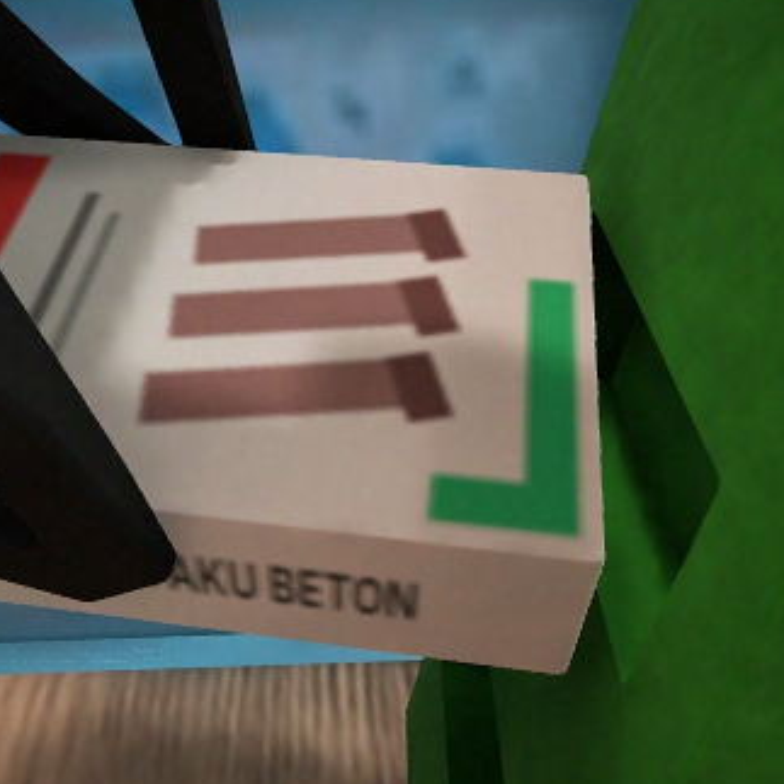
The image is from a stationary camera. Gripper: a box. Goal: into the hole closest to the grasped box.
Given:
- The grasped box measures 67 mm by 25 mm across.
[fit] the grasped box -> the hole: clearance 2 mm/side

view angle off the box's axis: 82°
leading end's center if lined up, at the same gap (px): [578, 404]
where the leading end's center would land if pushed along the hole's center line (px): [606, 406]
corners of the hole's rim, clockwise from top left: [593, 208], [721, 482], [623, 688], [539, 367]

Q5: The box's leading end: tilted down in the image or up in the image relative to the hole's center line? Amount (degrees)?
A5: 5° up

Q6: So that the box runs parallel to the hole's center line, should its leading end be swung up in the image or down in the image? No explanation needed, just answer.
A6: down

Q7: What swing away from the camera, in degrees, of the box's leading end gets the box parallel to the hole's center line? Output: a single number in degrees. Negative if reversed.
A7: +9

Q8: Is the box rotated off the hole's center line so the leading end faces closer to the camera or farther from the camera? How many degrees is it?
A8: 9° closer

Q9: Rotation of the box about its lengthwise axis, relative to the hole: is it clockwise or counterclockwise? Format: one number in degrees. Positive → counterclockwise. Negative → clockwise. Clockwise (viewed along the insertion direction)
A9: -17
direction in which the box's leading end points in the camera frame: [0.99, 0.10, -0.13]
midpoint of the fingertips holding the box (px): [193, 374]
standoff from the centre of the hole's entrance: 4 mm
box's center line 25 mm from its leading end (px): [390, 383]
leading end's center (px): [579, 401]
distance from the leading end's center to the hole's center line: 0 mm
